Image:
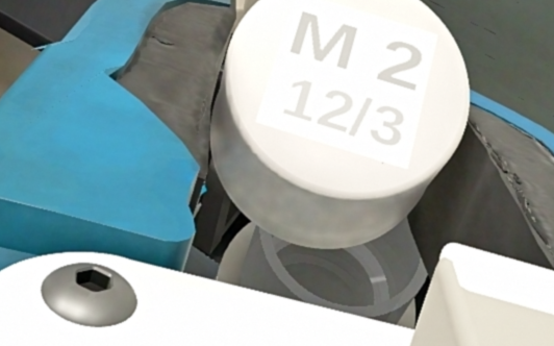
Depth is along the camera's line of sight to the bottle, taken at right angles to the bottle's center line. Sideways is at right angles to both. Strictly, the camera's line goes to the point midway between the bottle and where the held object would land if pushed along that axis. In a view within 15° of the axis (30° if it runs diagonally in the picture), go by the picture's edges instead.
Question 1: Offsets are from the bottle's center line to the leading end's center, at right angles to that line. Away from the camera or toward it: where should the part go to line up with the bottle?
Toward it
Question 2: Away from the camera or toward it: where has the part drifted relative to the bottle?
Away from it
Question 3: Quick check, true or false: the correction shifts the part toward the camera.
True
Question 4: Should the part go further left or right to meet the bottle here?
right
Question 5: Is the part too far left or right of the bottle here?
left
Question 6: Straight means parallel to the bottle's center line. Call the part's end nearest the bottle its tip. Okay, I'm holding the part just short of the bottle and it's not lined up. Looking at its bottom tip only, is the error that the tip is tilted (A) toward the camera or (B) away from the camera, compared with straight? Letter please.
B
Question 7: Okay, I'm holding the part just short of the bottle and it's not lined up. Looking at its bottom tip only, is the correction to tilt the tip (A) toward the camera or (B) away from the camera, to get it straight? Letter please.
A
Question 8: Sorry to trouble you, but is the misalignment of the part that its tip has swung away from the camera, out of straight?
Yes
